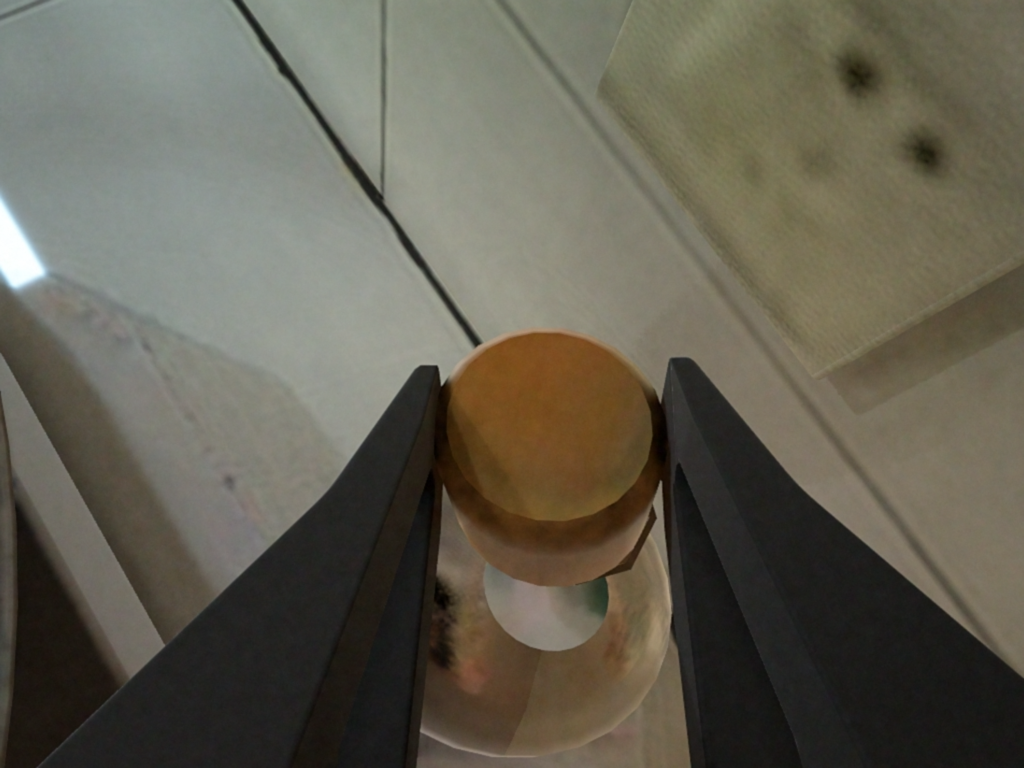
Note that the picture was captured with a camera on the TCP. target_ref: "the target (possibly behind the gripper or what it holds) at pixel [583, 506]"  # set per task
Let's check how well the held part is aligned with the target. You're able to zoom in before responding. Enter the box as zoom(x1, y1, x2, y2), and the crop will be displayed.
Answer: zoom(360, 280, 820, 740)
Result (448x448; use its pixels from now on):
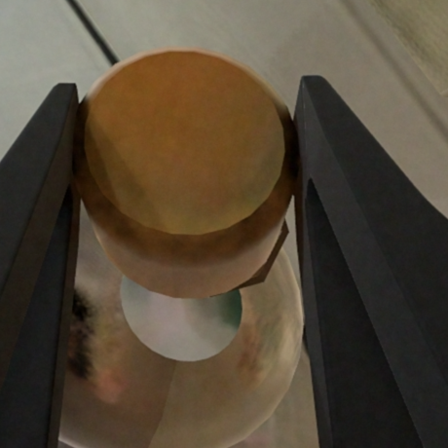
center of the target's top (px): [217, 220]
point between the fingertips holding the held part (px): [186, 108]
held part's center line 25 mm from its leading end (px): [193, 147]
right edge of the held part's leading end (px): [281, 200]
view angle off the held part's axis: 18.9°
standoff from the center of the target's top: 11.4 mm
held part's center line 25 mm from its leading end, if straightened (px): [221, 180]
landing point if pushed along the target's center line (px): [172, 210]
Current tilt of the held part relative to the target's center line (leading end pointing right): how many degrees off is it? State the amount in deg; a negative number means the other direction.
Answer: 9.0
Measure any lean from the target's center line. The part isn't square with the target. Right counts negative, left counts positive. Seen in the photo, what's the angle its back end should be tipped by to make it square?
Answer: -9.0°
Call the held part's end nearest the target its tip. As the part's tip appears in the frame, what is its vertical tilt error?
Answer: Tip tilted down
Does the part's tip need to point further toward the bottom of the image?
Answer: No
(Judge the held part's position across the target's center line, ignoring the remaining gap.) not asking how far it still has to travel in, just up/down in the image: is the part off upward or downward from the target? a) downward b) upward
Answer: b
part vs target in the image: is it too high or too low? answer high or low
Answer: high
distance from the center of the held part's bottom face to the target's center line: 8.9 mm
